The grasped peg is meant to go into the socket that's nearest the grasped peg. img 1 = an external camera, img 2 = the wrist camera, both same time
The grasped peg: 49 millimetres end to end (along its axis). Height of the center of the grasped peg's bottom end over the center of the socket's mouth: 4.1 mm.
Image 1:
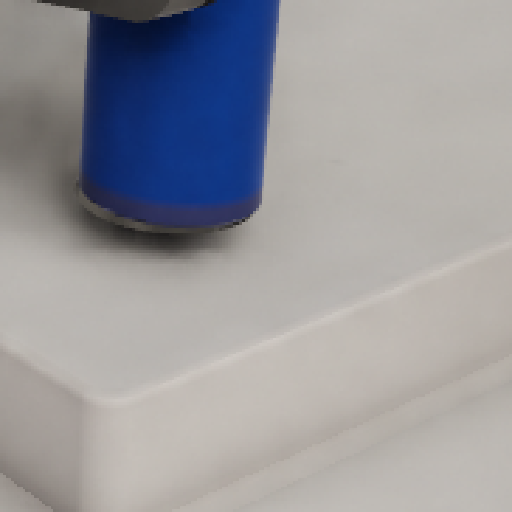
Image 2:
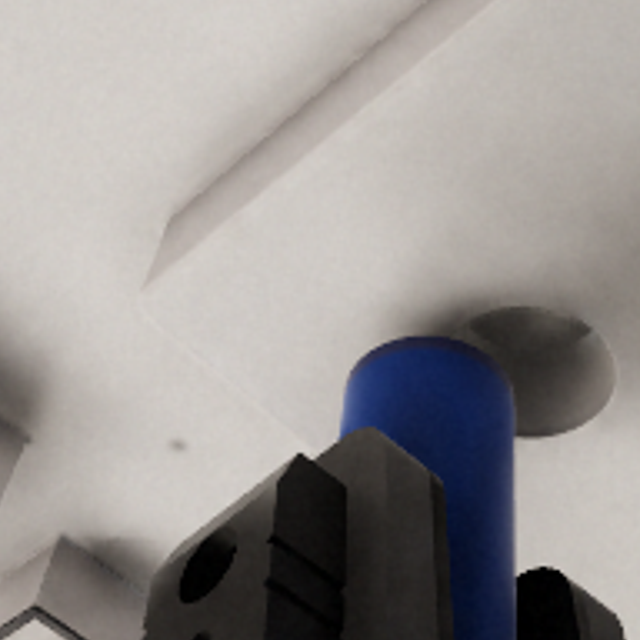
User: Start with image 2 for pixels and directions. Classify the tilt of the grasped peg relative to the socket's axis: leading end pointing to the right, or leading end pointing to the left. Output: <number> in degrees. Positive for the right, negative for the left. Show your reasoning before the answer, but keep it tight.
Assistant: Leading end at (428, 395)
10 mm back along its center line: (424, 471)
If it were straight, that would be at (419, 469)
The difference has a component of 5.1 px to the right
At about 11.12 px/mm, that's 5.1 / 11.12 = 0.5 mm
Its rear end leans asin(0.5 / 10) = 3° that way, so its leading end points to the left
Answer: -3
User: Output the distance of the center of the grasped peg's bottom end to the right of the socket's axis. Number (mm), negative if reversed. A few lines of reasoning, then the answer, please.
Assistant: Leading end at (428, 395), socket at (526, 375)
Gap along the axis ≈ 4.1 mm
Pushed straight in, it lands at (432, 367)
Its miss has a component of 94.4 px to the left
Scale that way ≈ 10.38 px/mm
Offset = 94.4 / 10.38 = 9.1 mm
Answer: -9.1
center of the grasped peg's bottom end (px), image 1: (168, 194)
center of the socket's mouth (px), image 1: (164, 193)
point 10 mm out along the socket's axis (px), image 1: (170, 97)
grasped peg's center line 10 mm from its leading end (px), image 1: (176, 91)
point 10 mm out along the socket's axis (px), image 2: (522, 446)
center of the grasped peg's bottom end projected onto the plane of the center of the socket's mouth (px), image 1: (166, 235)
